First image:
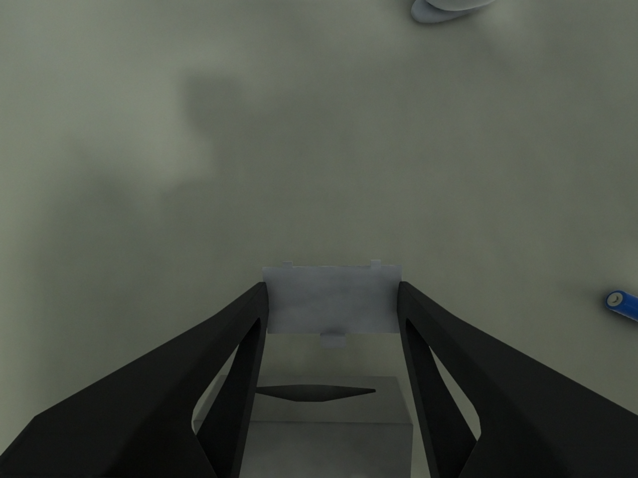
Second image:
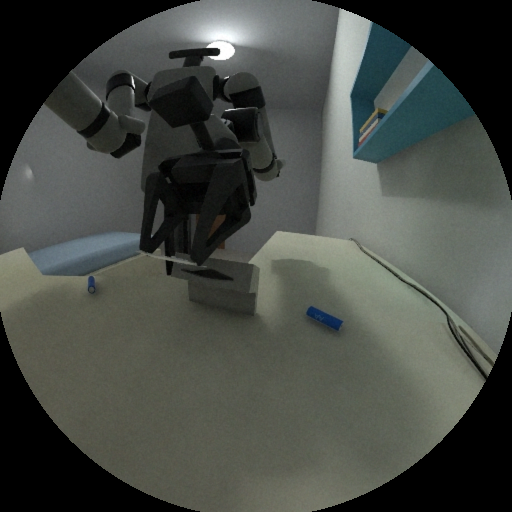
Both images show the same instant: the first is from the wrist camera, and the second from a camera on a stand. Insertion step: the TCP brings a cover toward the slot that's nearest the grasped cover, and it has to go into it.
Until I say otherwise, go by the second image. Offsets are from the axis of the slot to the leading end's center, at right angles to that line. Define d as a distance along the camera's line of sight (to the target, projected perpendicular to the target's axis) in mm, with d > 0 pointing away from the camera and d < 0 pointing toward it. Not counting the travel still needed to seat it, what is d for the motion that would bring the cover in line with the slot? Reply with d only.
-12

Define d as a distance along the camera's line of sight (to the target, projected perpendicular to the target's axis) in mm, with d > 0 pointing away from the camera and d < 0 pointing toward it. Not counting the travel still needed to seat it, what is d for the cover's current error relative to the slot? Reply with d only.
12

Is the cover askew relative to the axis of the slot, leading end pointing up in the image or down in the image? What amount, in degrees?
down, 1°
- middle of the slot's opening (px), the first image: [309, 392]
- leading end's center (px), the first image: [333, 345]
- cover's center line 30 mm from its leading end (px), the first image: [331, 281]
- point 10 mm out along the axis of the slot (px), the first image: [309, 374]
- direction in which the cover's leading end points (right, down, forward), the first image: [0.03, 0.97, 0.22]
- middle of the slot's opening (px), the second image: [205, 272]
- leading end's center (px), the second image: [182, 261]
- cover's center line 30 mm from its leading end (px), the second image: [162, 255]
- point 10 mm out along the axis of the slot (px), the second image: [201, 271]
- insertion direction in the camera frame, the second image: [0.18, 0.18, 0.97]
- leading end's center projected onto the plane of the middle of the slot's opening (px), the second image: [197, 266]
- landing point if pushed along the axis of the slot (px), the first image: [334, 401]
